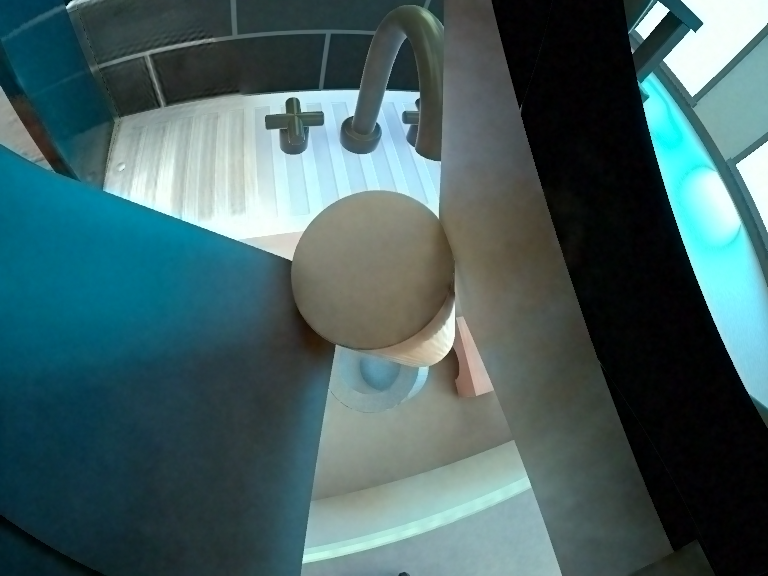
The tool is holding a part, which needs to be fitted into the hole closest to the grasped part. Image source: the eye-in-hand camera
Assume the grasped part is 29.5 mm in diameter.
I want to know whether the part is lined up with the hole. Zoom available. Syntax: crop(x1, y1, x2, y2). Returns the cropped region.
crop(260, 130, 580, 450)
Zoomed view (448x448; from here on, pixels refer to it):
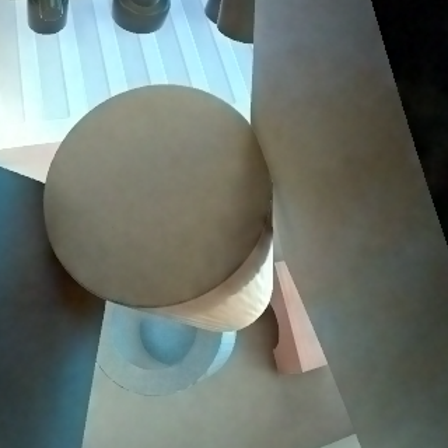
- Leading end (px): (223, 283)
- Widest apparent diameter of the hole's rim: 89 px
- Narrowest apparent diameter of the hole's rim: 86 px
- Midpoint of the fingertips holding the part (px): (170, 204)
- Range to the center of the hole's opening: 16.8 cm
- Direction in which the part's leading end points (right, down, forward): [0.20, 0.25, 0.95]
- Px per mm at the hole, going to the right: 2.9

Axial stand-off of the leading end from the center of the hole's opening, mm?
Hard to tell when looking along the axis: probably 5 to 23 mm. A look from the side would help.
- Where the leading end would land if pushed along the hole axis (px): (228, 289)

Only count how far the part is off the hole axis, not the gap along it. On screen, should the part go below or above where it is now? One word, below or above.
below

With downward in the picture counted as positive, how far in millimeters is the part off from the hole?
-11.9 mm

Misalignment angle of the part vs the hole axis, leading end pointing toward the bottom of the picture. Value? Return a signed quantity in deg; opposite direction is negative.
1
